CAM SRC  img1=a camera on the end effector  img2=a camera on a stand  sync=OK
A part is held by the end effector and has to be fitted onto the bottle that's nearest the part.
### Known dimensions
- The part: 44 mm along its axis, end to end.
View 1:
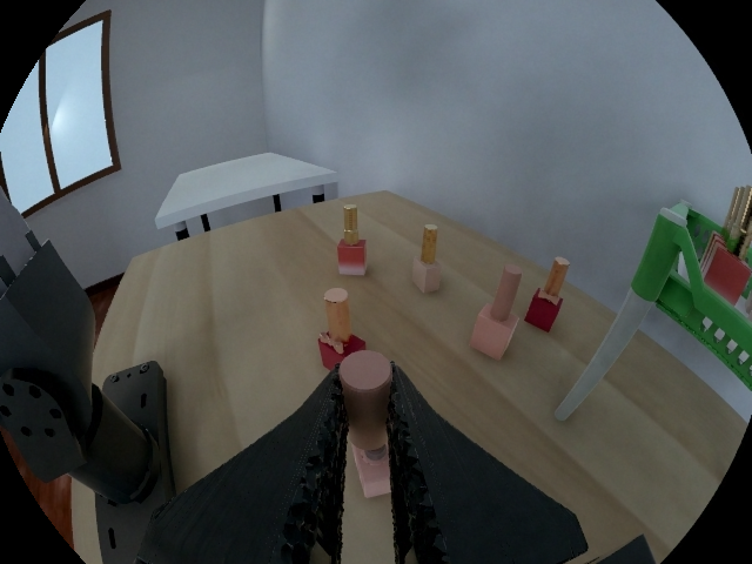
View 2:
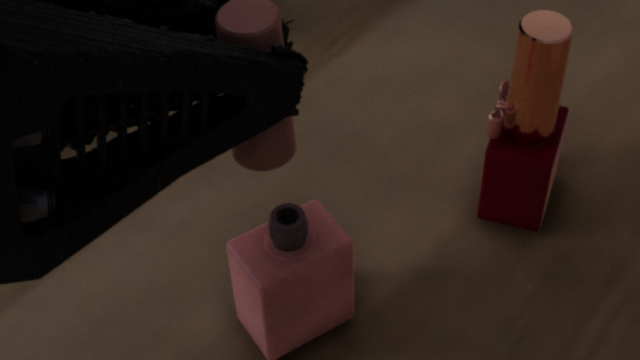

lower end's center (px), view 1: (368, 431)
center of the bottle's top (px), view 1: (375, 445)
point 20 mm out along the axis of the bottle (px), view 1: (374, 428)
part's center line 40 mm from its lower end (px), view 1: (365, 376)
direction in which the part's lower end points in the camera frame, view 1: [0.00, 0.82, 0.58]
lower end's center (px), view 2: (264, 147)
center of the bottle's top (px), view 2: (287, 216)
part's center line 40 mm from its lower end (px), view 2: (249, 28)
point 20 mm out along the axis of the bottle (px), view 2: (283, 167)
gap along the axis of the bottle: 26.5 mm
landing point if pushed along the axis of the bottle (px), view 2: (270, 213)
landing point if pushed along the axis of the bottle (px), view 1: (370, 453)
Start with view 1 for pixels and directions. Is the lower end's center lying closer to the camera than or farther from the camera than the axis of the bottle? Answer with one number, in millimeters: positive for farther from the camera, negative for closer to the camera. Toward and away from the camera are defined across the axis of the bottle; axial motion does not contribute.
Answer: -4.3
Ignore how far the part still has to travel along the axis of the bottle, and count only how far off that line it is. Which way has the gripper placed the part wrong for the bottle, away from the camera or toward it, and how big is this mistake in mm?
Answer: Toward the camera, 4.3 mm.
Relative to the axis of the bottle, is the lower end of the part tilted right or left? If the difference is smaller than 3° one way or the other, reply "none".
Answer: none
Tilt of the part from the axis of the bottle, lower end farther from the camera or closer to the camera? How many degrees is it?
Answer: farther, 1°
